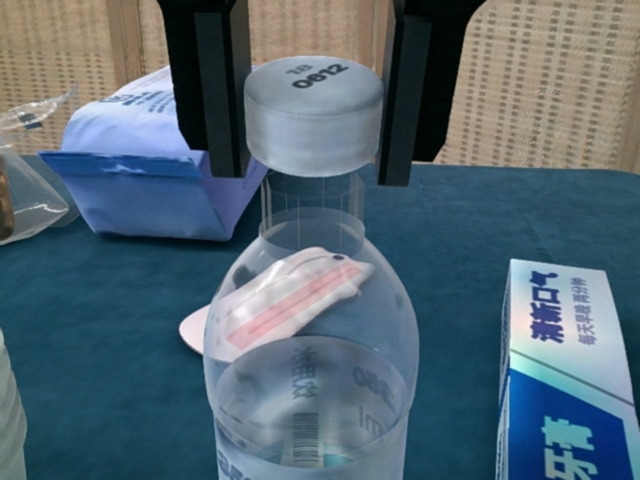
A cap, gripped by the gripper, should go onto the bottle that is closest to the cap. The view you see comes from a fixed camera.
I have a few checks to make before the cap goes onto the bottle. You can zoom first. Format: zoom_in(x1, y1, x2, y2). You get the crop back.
zoom_in(200, 40, 380, 220)
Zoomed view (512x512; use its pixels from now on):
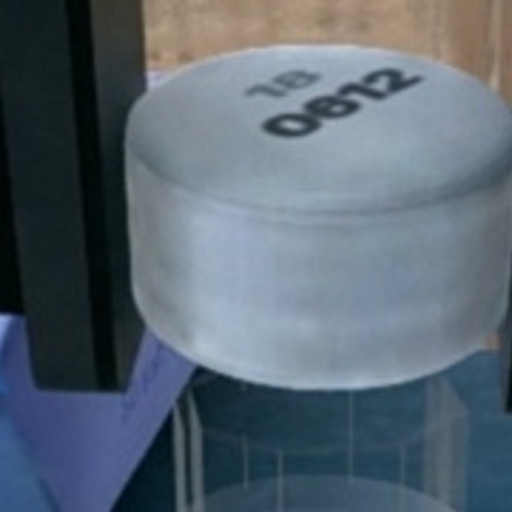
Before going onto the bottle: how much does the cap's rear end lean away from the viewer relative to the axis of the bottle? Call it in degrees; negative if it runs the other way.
-11
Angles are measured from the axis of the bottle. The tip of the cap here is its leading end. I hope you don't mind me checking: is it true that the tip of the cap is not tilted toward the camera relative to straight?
Yes
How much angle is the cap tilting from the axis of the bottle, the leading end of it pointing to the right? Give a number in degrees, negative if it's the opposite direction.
-1
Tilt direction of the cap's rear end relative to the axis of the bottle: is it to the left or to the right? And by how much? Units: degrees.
Right, 1°
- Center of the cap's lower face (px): [322, 299]
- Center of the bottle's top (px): [318, 400]
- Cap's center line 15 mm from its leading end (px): [325, 124]
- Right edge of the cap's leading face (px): [508, 303]
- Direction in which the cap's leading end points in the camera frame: [-0.03, 0.79, 0.61]
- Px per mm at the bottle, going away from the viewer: 4.2
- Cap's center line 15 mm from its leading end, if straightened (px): [323, 112]
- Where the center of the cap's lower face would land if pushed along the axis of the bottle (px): [321, 399]
